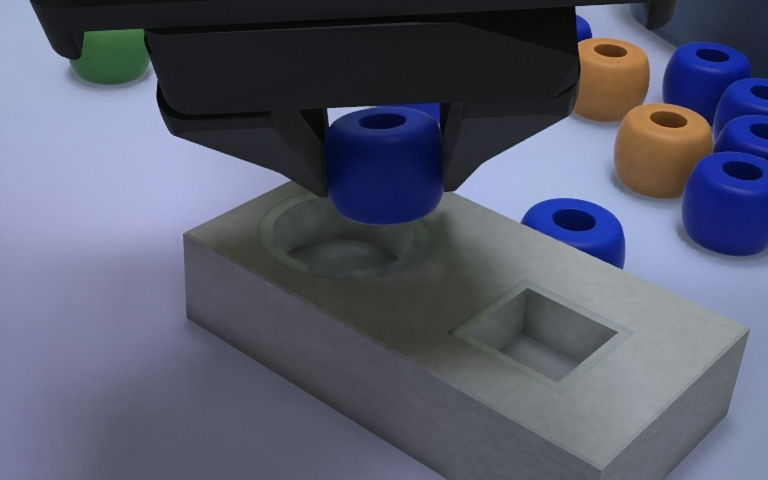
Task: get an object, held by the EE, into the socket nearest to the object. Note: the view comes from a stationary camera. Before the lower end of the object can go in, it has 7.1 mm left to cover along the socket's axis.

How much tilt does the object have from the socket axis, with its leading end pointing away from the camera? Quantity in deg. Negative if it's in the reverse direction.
-8
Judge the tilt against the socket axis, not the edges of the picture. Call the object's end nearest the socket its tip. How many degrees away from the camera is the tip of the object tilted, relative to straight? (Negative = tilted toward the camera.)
-8°
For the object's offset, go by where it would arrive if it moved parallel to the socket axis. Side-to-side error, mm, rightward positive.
10.0 mm
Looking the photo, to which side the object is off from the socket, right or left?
Right
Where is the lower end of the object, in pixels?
[387, 207]
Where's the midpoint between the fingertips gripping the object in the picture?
[386, 170]
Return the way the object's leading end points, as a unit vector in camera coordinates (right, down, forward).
[0.06, 0.91, 0.41]
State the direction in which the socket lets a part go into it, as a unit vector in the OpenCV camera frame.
[-0.05, 0.84, 0.53]
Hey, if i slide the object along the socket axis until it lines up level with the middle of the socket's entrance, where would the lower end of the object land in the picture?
[385, 233]
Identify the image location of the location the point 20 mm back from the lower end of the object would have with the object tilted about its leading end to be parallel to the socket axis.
[392, 131]
